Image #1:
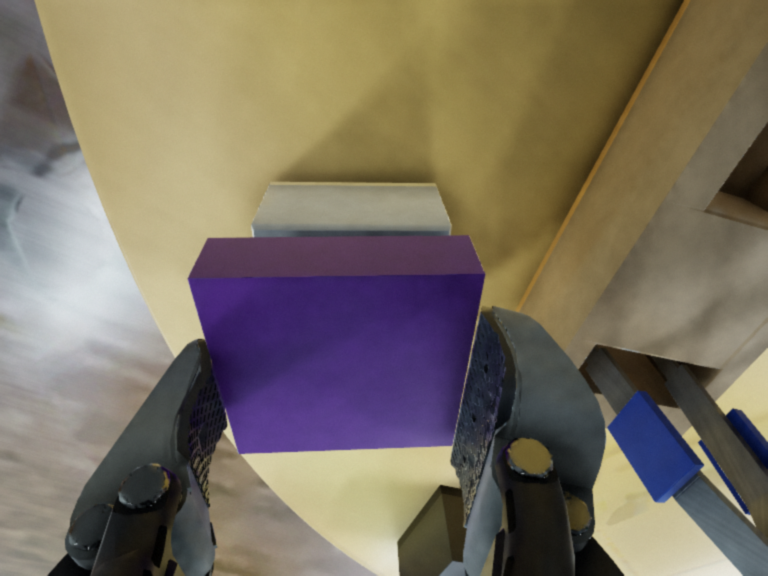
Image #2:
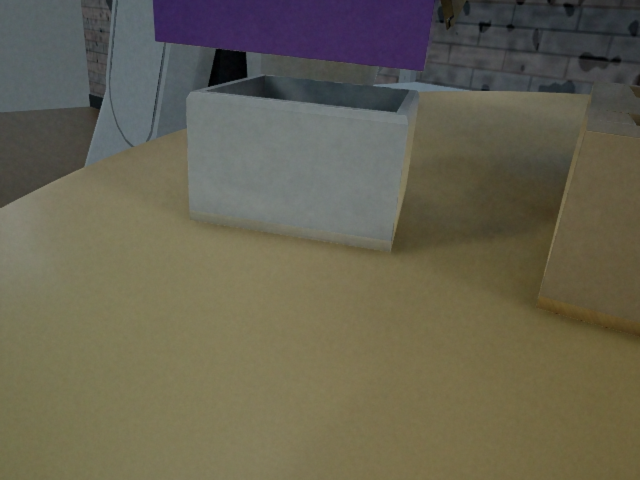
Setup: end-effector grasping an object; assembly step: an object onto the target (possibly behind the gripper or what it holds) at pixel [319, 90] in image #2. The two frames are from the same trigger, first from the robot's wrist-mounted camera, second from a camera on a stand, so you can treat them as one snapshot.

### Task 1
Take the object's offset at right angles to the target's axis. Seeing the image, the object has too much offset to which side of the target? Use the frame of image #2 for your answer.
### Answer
The left
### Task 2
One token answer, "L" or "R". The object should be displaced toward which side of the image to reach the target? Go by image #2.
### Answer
R
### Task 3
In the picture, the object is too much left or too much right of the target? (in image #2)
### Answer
Too much left
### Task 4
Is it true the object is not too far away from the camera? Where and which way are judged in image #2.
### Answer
No
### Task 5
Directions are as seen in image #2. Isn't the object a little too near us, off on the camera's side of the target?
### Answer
No
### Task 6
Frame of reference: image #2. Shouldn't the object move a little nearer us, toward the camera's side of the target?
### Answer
Yes
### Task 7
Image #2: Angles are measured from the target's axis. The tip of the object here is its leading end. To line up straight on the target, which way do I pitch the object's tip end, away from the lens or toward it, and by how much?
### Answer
Toward the lens, 3°
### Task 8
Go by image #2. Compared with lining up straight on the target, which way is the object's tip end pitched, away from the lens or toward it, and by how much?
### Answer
Away from the lens, 3°
